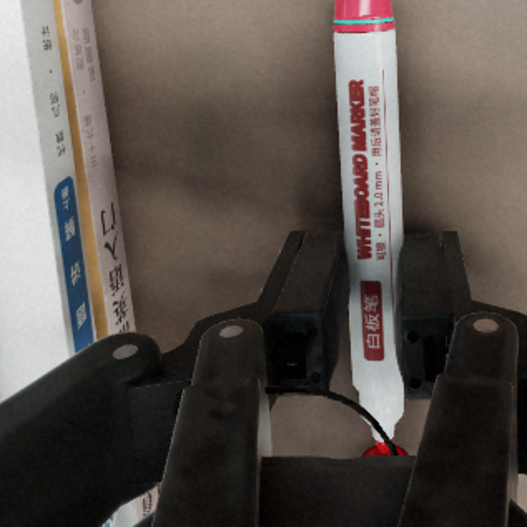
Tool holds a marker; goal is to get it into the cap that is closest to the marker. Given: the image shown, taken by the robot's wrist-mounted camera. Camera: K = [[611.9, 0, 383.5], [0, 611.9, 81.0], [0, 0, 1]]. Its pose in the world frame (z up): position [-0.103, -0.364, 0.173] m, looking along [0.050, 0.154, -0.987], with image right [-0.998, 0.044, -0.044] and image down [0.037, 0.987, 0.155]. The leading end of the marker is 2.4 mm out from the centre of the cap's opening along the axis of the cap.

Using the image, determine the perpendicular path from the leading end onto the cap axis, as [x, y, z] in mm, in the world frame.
[-0.1, 0.0, 1.6]
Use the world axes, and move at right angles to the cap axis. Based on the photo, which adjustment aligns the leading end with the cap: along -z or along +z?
+z
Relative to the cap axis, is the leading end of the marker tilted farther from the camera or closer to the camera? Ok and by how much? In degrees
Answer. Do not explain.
farther, 1°
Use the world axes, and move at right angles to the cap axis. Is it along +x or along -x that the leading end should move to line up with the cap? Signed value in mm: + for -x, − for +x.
+0.1
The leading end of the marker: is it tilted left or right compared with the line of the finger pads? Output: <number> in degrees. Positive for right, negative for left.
0
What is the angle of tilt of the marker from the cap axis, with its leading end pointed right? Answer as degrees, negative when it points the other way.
0
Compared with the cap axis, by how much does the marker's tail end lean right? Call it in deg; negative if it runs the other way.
0
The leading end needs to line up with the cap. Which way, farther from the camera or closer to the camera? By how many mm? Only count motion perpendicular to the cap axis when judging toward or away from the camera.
closer, 1.6 mm
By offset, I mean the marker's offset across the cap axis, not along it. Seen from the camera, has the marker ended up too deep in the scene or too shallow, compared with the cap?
Too deep
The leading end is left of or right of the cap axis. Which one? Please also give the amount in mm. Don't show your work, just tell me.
0.0 mm
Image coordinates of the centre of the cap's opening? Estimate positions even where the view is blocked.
(384, 462)
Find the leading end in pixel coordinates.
(384, 451)
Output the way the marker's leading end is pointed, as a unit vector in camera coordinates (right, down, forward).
[0.04, 0.98, 0.17]
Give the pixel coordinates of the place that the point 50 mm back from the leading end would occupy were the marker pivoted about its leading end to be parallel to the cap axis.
(376, 297)
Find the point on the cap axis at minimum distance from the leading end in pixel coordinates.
(384, 455)
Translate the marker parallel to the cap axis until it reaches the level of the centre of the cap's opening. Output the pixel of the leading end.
(384, 458)
